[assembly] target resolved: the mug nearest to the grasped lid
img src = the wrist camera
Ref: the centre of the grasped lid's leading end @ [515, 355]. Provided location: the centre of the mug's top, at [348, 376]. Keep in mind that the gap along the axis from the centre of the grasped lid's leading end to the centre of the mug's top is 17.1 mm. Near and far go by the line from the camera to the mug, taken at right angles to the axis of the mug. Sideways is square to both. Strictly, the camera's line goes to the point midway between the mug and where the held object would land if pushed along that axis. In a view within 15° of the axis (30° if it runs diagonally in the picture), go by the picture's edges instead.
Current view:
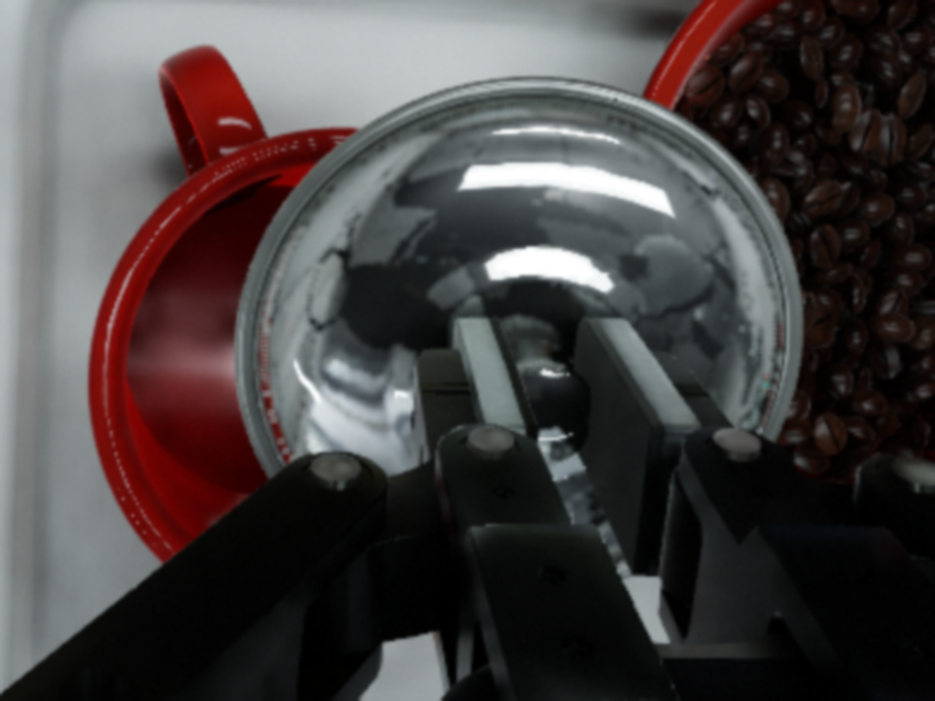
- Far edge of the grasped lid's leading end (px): [759, 452]
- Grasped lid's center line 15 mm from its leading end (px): [532, 393]
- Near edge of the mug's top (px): [106, 290]
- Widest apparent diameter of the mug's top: 503 px
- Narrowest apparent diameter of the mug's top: 480 px
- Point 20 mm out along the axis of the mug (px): [376, 390]
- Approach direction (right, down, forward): [-0.21, 0.01, 0.98]
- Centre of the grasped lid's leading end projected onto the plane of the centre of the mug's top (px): [481, 346]
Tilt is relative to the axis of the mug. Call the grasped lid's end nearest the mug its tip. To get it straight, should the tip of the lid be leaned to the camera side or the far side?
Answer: Lean it 4° to the camera side.
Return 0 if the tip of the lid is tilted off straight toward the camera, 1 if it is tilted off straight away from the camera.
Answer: 1
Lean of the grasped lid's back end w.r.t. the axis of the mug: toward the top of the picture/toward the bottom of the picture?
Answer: Down
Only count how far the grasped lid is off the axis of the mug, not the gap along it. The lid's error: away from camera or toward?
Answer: Away from the camera.
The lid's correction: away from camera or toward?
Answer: Toward the camera.
